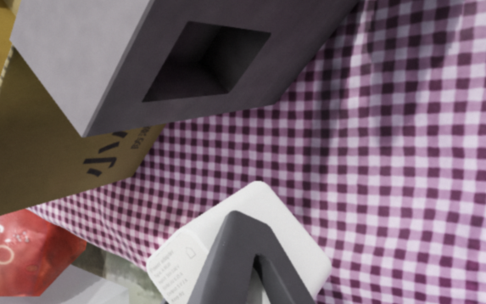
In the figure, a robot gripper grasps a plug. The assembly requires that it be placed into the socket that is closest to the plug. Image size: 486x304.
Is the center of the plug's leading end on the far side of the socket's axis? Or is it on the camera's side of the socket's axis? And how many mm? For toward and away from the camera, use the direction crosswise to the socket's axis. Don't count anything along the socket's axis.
far side, 16.1 mm
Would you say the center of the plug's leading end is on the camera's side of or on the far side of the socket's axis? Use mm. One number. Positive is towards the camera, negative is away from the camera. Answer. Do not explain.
-16.1
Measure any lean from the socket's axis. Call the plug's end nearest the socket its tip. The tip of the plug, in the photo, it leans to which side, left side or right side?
right
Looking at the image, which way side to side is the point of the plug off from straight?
Right
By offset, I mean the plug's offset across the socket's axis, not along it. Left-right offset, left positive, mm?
33.3 mm
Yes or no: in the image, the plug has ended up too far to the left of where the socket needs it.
Yes
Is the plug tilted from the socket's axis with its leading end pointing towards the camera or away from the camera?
towards
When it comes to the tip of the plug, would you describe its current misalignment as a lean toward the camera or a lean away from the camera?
Toward
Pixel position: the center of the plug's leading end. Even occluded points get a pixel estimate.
(205, 216)
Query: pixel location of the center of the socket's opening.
(212, 64)
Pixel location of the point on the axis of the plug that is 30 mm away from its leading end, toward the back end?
(265, 292)
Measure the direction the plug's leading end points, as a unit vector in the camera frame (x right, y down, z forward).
[-0.62, -0.76, 0.20]
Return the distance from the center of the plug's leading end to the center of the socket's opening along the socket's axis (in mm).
31.2 mm
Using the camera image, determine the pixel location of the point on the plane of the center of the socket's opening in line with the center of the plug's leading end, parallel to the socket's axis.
(150, 147)
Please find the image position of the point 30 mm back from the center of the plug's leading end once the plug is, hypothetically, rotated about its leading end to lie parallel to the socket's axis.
(267, 292)
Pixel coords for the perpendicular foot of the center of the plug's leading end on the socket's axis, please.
(280, 135)
